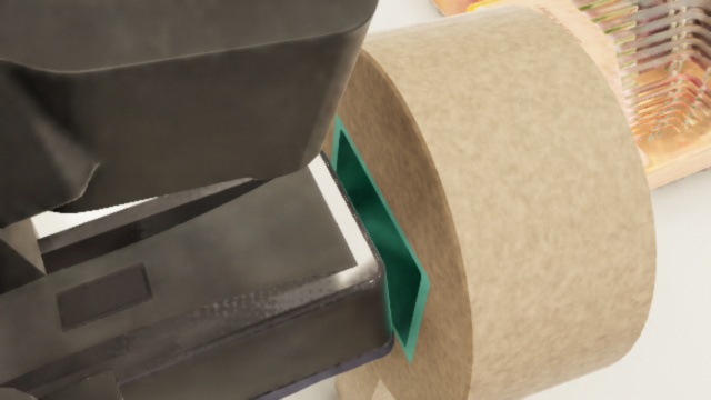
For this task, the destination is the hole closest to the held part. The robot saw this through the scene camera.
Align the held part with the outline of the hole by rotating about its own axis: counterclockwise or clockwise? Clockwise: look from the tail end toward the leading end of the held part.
Clockwise
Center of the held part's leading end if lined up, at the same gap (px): (358, 240)
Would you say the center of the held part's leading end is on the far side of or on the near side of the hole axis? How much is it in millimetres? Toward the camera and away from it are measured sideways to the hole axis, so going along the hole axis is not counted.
Near side, 0.8 mm
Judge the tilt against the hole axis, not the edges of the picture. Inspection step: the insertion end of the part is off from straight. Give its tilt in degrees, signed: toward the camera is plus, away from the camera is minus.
8°
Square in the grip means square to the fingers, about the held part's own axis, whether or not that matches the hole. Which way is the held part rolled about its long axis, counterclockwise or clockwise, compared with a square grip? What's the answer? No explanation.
Counterclockwise
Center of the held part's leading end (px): (360, 241)
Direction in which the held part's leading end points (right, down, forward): [0.93, -0.34, 0.17]
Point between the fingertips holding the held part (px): (45, 352)
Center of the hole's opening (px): (372, 236)
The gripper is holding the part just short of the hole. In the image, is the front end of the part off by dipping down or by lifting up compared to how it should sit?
up
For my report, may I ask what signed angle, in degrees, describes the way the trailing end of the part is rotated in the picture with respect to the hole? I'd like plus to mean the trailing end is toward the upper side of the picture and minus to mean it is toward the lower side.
-5°
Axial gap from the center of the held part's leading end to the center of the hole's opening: 3.8 mm
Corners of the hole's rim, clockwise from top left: (340, 126), (423, 277), (405, 347), (332, 203)
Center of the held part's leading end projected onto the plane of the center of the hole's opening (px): (374, 238)
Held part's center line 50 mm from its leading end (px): (169, 313)
